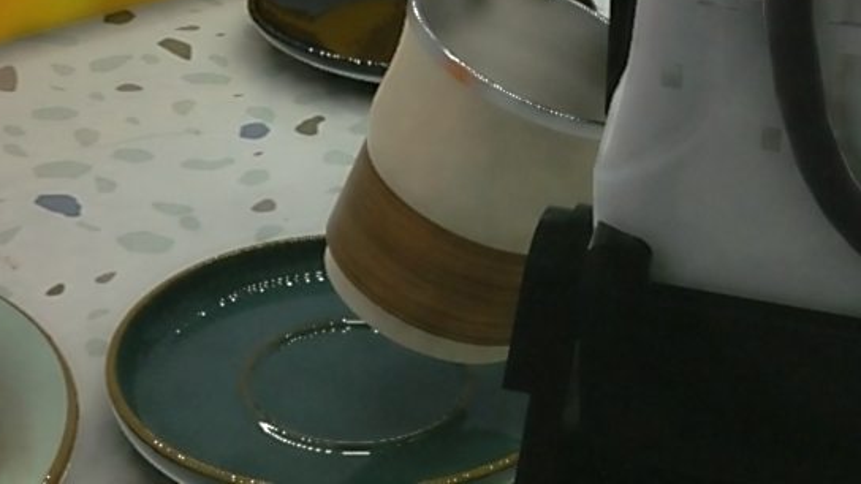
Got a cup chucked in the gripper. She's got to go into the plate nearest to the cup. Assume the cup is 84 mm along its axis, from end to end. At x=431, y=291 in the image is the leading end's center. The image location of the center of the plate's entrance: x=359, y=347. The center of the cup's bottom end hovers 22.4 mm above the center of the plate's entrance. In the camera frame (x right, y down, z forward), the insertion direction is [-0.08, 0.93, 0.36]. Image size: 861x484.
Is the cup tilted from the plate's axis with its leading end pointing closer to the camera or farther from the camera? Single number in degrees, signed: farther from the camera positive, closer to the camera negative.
+4
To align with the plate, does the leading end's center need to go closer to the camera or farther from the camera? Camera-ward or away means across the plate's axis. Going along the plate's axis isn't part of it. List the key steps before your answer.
Leading end at x=431, y=291, plate at x=359, y=347
Gap along the axis ≈ 22.4 mm
Pushed straight in, it lands at x=428, y=360
Its miss has a component of 12.5 px closer to the camera
Scale that way ≈ 1.85 px/mm
Offset = 12.5 / 1.85 = 6.8 mm
So: Farther
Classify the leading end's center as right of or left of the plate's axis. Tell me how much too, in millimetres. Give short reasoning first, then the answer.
Leading end at x=431, y=291, plate at x=359, y=347
Gap along the axis ≈ 22.4 mm
Pushed straight in, it lands at x=428, y=360
Its miss has a component of 69.9 px right
Scale that way ≈ 3.5 px/mm
Offset = 69.9 / 3.5 = 20.0 mm
So: 20.0 mm right
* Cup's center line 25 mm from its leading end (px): x=464, y=220
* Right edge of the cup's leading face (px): x=535, y=324
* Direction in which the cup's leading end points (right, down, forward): [-0.41, 0.84, 0.36]
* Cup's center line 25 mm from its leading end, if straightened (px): x=434, y=212
